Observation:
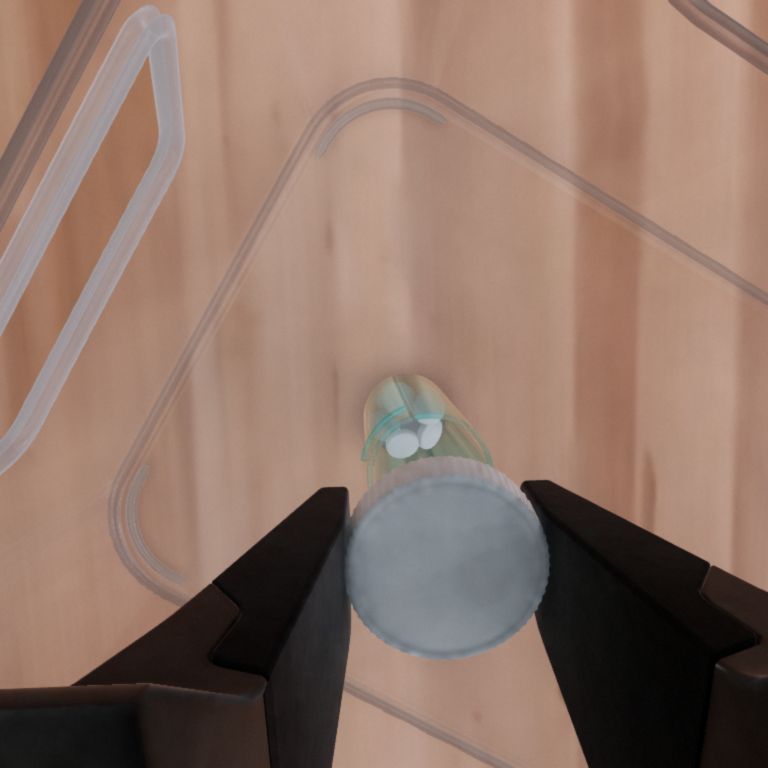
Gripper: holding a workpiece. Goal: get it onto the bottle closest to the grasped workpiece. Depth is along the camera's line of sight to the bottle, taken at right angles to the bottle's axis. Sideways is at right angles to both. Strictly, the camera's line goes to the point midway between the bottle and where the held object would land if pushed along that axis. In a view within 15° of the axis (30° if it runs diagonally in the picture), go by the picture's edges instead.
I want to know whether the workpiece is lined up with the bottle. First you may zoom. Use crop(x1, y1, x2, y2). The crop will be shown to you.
crop(240, 330, 600, 690)
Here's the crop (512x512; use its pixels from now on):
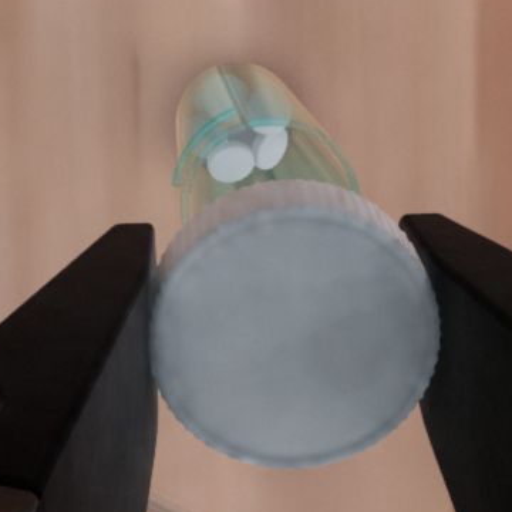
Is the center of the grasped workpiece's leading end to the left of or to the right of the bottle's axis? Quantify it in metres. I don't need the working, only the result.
0.0021 m left
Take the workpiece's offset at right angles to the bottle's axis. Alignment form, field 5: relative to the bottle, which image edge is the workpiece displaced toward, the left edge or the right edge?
Left edge
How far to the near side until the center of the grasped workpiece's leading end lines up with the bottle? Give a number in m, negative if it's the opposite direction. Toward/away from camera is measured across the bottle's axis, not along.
0.0002
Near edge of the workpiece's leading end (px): (240, 185)
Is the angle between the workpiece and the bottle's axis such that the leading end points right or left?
Right
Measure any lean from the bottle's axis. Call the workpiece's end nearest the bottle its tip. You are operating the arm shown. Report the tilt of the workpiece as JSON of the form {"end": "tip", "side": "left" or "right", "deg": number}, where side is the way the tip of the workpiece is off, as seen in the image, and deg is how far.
{"end": "tip", "side": "right", "deg": 3.5}
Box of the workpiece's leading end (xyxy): [147, 176, 425, 430]
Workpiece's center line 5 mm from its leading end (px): (293, 334)
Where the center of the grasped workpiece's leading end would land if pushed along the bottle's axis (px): (256, 215)
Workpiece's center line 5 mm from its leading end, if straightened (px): (294, 328)
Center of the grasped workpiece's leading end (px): (287, 308)
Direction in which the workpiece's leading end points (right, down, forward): [-0.02, -0.26, 0.97]
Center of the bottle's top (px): (271, 207)
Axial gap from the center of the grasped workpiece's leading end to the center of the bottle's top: 0.0324 m
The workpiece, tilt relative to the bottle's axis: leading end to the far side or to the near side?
Near side
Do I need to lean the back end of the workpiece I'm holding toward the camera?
Yes.
